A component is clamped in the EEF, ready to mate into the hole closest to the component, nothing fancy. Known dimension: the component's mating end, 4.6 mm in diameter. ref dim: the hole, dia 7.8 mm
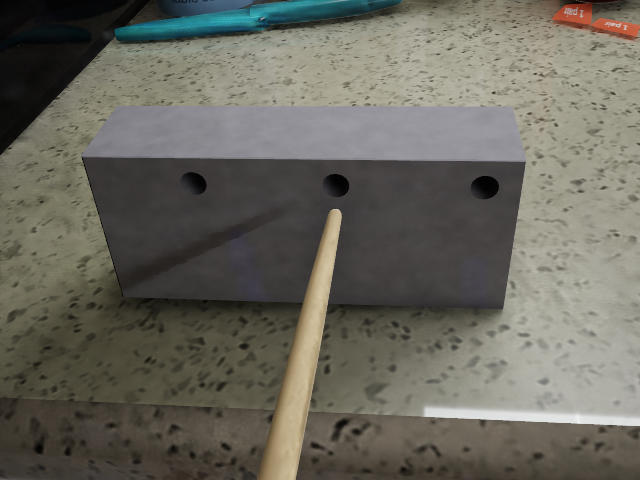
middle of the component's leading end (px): (335, 211)
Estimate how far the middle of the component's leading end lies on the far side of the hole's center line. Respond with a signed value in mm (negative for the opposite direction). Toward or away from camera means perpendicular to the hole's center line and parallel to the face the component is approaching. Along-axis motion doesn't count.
-2
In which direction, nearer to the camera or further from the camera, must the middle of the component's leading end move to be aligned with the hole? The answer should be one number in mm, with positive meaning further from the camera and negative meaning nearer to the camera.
2
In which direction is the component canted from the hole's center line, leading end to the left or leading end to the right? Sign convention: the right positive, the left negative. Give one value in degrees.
2.3
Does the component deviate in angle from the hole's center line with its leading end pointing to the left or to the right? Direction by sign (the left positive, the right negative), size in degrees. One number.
-2.3
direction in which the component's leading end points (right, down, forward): [0.13, -0.54, 0.83]
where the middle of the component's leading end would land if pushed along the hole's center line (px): (340, 180)
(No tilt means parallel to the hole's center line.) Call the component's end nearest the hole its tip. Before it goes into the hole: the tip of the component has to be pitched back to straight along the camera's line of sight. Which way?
Toward the lens
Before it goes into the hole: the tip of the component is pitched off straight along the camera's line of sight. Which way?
Away from the lens
